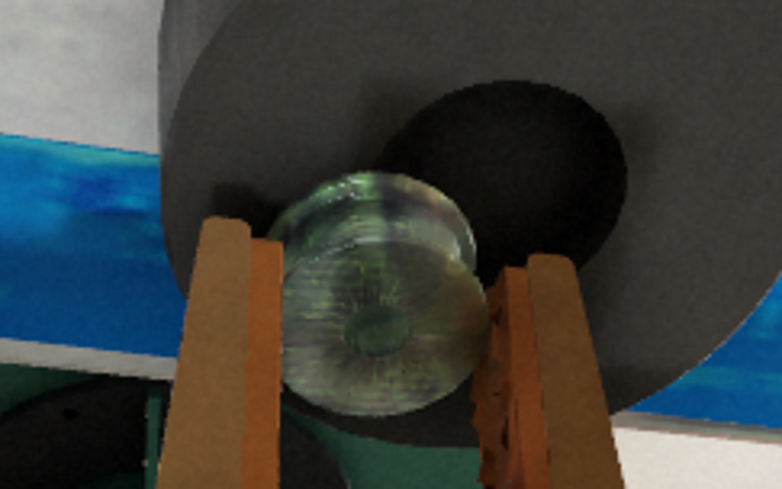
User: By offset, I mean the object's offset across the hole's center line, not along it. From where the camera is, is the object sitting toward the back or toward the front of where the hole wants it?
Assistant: back

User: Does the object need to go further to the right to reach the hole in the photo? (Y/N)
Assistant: Y

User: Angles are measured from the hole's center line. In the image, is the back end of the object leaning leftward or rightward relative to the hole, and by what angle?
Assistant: Leftward, 3°

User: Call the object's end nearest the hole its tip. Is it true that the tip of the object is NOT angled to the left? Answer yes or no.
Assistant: yes

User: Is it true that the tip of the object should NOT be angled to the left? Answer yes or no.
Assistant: no
